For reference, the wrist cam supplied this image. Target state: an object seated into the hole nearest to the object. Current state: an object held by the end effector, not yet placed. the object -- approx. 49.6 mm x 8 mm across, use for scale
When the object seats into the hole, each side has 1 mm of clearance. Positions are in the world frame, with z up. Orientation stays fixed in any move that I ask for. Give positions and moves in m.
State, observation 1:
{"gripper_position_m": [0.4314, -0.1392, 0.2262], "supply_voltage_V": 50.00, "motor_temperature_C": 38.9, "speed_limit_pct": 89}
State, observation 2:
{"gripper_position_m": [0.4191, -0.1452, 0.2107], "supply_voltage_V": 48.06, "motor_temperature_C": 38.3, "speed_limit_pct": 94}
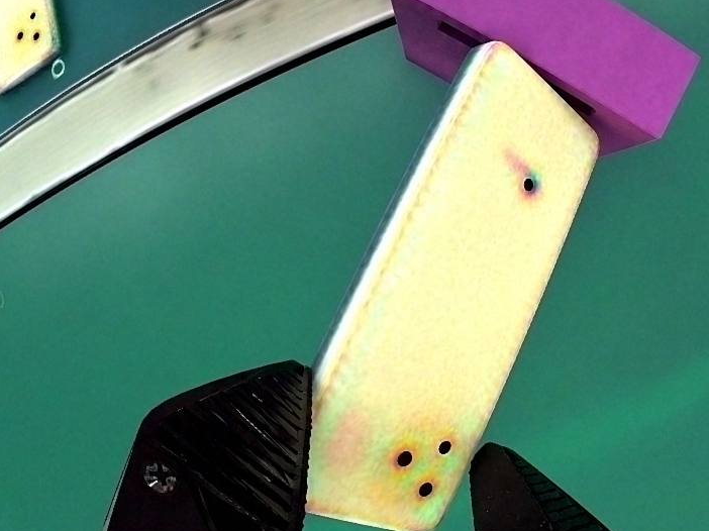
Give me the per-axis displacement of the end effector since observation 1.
[-0.0123, -0.0060, -0.0155]
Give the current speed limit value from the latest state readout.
94%
